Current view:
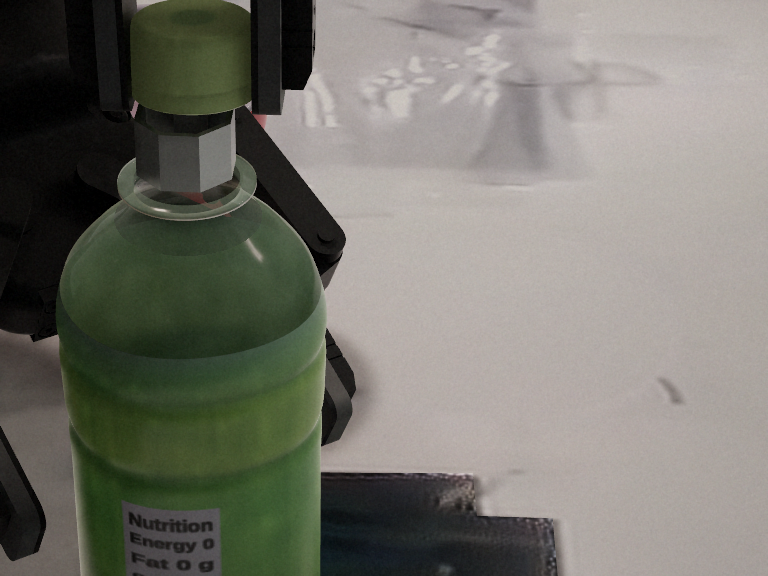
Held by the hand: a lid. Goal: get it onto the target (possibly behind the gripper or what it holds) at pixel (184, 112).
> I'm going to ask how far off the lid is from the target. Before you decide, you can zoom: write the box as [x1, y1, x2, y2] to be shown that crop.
[120, 0, 330, 210]
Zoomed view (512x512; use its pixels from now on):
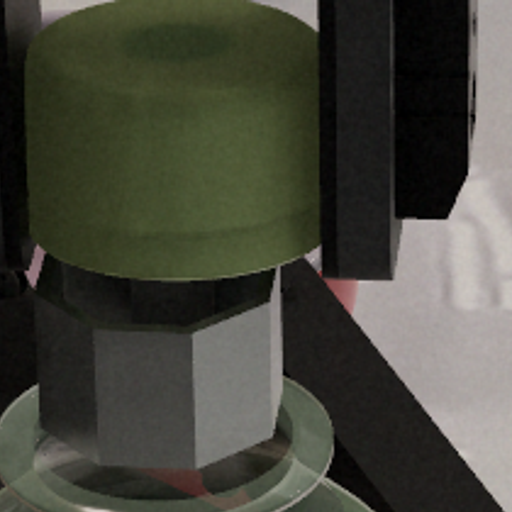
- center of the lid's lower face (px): (181, 221)
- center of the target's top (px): (157, 273)
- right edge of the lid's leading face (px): (334, 218)
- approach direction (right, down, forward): [-0.02, 0.83, 0.55]
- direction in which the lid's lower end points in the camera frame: [-0.02, 0.89, 0.46]
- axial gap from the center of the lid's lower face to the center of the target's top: 2 mm
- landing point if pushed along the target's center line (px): (181, 243)
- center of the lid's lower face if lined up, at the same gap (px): (156, 251)
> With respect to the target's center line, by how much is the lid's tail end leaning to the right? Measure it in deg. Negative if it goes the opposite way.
0
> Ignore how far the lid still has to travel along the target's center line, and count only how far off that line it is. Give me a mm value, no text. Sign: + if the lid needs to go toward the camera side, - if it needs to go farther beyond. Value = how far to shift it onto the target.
6
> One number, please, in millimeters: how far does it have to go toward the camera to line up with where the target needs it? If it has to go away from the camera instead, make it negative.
+6 mm
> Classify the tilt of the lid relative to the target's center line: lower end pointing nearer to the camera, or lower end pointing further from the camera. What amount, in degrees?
nearer, 6°
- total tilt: 6°
